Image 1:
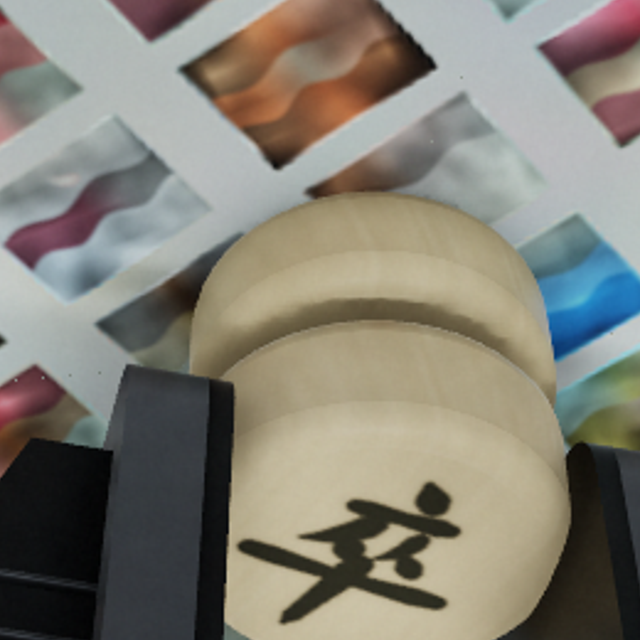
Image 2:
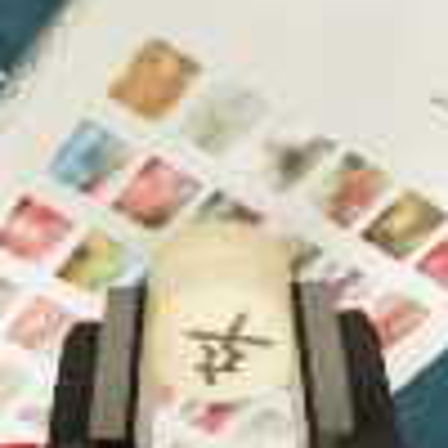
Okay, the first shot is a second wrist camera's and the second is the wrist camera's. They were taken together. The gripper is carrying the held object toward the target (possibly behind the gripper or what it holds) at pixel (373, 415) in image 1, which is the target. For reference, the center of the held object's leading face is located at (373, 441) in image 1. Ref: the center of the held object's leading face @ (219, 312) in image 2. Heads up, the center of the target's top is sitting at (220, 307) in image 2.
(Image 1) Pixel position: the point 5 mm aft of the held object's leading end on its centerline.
(374, 499)
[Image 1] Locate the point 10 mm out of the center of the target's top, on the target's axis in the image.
(379, 522)
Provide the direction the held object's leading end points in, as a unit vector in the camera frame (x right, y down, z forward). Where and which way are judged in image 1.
[-0.01, -0.62, 0.78]
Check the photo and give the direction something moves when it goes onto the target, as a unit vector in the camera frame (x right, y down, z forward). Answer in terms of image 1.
[-0.03, -0.55, 0.83]
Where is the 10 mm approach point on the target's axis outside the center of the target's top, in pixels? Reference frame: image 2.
(220, 347)
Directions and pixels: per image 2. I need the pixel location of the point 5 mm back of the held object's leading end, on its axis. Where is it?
(220, 330)
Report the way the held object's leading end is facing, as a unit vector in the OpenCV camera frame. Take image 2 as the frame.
[0.02, -0.60, 0.80]
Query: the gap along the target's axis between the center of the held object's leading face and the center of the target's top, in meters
0.0020
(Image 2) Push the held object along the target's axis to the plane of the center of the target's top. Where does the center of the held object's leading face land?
(219, 305)
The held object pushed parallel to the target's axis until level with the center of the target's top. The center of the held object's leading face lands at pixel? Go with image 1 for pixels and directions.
(372, 421)
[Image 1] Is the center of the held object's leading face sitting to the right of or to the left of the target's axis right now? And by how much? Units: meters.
0.0001 m left
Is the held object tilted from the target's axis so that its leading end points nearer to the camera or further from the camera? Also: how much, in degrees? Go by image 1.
5° nearer
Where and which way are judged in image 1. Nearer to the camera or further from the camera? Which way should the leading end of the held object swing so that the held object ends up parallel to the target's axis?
Further
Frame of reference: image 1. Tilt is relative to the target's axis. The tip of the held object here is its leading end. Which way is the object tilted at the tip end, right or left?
Right
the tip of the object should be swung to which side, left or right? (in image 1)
left
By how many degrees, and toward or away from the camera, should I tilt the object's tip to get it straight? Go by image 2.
5 degrees, toward the camera.
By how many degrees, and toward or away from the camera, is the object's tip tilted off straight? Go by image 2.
5 degrees, away from the camera.
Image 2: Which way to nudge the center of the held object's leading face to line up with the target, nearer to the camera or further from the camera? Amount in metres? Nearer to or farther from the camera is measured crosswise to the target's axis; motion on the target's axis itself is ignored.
0.0005 m further
